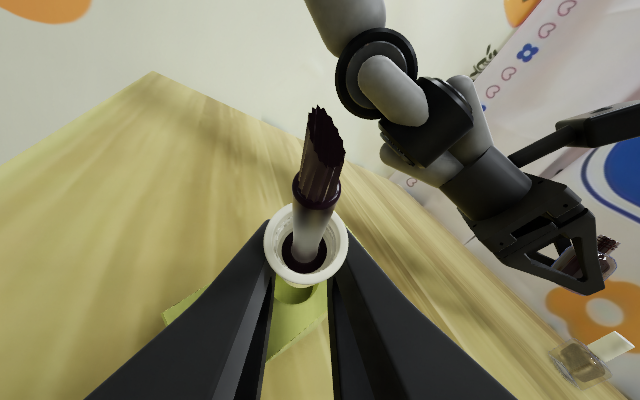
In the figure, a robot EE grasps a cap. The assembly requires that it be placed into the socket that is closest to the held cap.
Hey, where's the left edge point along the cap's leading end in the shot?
(279, 264)
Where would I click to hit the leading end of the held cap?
(301, 264)
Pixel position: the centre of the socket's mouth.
(293, 275)
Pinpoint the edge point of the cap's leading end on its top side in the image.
(302, 243)
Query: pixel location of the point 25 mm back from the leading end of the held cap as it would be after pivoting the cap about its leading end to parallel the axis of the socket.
(309, 243)
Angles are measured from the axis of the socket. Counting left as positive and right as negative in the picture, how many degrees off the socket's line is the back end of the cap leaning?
3°
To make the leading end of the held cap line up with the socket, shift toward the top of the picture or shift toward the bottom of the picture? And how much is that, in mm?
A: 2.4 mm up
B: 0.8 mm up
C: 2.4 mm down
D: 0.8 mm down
C
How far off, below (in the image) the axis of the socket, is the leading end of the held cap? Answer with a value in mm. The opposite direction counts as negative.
-2.4
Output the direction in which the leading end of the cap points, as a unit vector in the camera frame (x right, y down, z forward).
[-0.10, 0.38, 0.92]
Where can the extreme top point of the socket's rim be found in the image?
(295, 249)
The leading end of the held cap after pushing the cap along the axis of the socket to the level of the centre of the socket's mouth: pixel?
(299, 269)
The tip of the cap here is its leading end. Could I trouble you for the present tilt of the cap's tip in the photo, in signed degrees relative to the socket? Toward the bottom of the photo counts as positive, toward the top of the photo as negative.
-6°
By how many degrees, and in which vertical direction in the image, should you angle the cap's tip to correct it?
6° down
